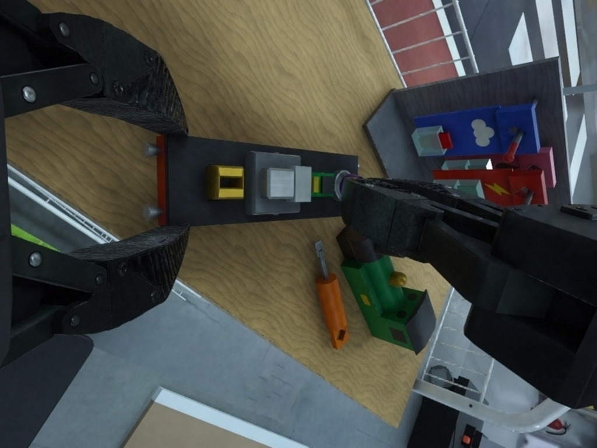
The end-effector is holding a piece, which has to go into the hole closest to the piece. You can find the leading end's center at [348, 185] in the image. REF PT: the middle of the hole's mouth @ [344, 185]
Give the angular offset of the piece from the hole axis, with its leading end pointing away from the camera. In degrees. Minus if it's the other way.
+14.6
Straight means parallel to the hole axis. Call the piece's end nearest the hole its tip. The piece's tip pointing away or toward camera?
away
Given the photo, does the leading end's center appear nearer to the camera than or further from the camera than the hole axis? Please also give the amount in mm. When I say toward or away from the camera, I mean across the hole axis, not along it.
0.3 mm further
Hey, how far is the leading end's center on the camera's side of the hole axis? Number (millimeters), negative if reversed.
-0.3
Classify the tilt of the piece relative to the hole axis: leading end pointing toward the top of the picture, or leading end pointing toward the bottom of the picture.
Up
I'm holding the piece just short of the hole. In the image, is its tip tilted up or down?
Up
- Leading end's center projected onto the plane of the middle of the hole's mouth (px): [344, 185]
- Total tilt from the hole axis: 18.8 degrees
